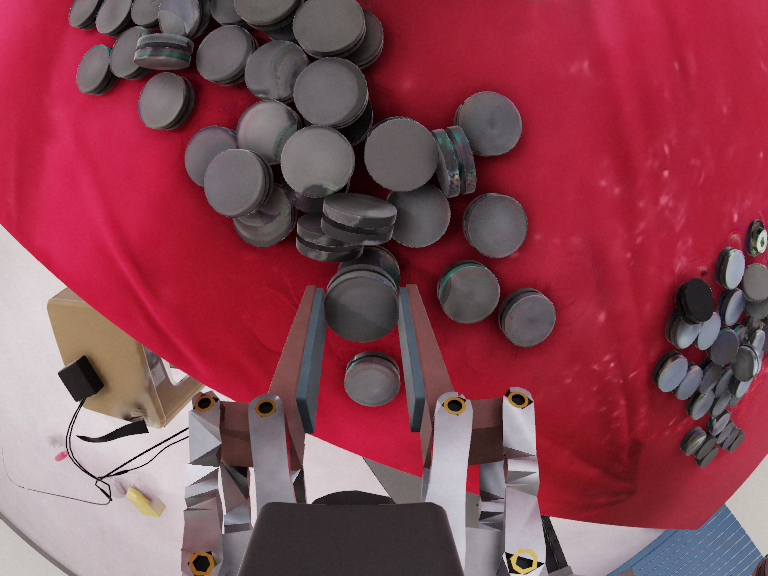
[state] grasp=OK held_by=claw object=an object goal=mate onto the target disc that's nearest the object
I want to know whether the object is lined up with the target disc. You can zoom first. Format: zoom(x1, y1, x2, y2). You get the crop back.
zoom(290, 220, 430, 360)
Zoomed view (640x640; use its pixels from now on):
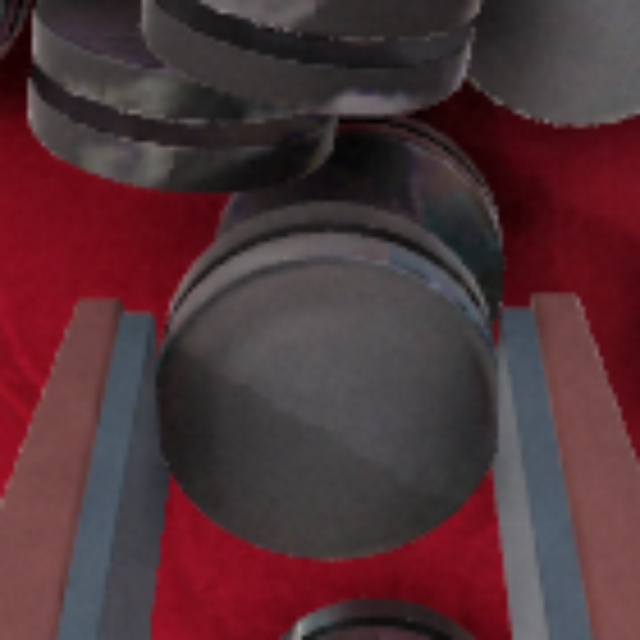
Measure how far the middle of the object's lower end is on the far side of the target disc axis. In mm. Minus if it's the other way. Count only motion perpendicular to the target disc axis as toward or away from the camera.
1.9
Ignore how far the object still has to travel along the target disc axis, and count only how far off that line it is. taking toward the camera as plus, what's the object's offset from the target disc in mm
-1.9 mm
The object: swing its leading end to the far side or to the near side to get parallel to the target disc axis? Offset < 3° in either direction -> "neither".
Far side
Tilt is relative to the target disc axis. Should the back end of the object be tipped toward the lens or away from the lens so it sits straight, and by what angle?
Toward the lens, 6°
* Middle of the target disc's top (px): [356, 276]
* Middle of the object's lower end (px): [328, 352]
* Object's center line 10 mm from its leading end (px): [328, 401]
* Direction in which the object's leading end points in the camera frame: [-0.06, -0.44, 0.90]
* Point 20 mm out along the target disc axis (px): [349, 338]
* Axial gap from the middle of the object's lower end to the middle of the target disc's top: 20.0 mm
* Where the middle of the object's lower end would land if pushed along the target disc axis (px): [338, 289]
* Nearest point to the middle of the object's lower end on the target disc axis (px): [348, 338]
